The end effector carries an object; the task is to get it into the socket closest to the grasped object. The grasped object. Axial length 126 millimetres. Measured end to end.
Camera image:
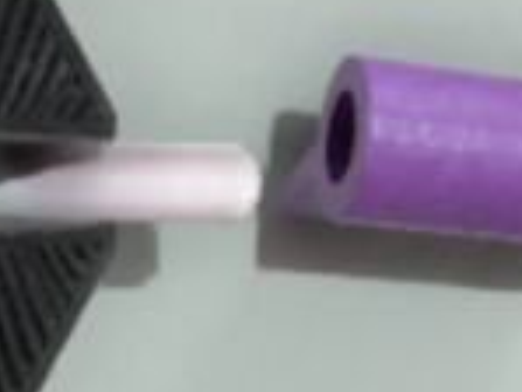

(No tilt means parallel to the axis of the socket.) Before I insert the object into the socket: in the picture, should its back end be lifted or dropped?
Lifted
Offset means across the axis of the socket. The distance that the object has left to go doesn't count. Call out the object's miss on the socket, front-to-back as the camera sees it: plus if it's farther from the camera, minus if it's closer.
-11.5 mm
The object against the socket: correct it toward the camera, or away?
away
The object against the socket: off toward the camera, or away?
toward the camera
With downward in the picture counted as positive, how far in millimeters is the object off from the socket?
+6.8 mm
